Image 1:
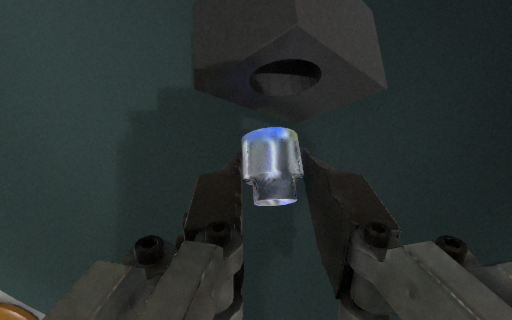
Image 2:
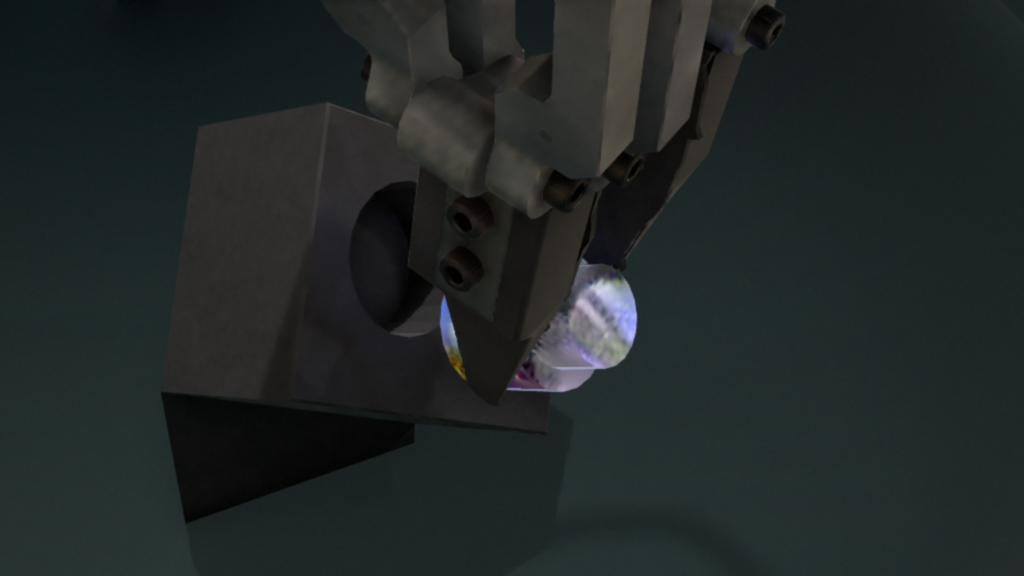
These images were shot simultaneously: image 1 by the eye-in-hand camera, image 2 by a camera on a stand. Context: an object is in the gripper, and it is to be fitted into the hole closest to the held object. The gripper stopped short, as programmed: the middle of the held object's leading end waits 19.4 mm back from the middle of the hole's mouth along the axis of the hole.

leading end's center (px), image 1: (269, 136)
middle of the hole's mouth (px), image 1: (285, 79)
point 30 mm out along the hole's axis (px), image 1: (293, 154)
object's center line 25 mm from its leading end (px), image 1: (275, 199)
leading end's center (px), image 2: (485, 323)
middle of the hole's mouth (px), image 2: (410, 258)
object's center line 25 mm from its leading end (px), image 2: (598, 316)
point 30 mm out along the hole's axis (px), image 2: (534, 252)
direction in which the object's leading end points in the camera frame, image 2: [-0.71, 0.06, 0.70]
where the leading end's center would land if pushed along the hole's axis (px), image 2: (407, 323)
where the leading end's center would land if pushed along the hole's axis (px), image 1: (265, 91)
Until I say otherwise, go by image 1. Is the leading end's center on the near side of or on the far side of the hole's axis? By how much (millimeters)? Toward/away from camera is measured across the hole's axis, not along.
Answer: far side, 7.9 mm
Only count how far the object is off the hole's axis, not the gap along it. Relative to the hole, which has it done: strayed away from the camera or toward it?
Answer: away
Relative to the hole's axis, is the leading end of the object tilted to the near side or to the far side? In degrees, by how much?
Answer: far side, 3°
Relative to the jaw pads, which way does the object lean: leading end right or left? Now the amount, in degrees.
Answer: left, 4°
